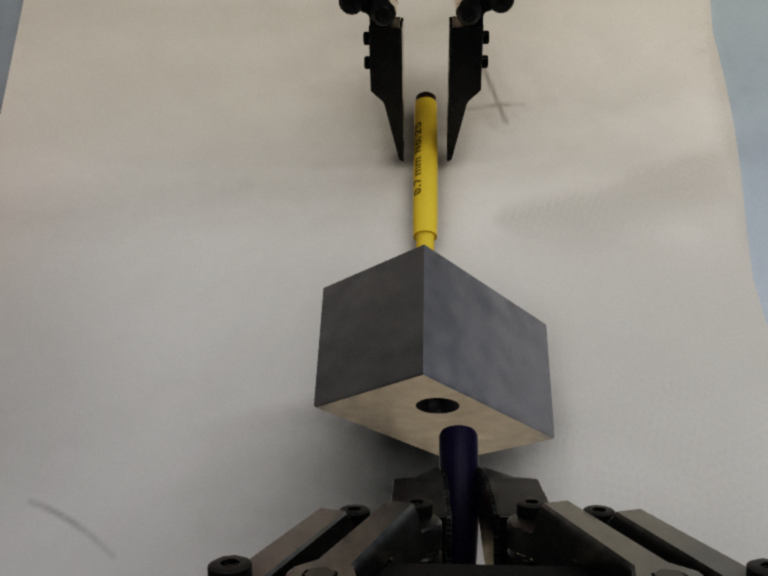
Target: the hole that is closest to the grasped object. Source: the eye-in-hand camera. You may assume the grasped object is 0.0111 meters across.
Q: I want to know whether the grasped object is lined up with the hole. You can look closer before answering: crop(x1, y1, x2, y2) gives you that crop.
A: crop(350, 336, 590, 576)
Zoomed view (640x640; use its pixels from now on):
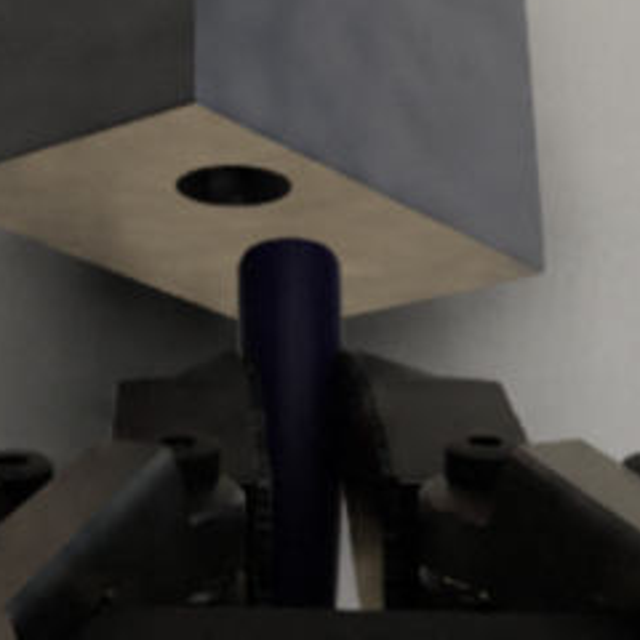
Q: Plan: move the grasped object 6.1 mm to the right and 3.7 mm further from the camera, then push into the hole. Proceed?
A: No. That move goes the wrong way. Tilt the grasped object's tail end 8° further from the camera, pivoting on its leading end. Move the grasped object 6.1 mm to the left and 3.7 mm further from the camera. Then guide it straight in.
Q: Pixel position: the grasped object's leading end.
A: (289, 259)
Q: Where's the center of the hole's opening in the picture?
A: (233, 186)
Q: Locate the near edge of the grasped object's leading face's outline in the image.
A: (289, 235)
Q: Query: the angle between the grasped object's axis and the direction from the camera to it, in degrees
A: 64°
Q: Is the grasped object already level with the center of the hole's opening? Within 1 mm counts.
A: No
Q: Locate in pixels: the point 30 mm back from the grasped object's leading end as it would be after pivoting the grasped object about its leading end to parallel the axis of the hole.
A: (292, 542)
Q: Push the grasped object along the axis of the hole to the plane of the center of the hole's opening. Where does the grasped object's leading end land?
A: (288, 174)
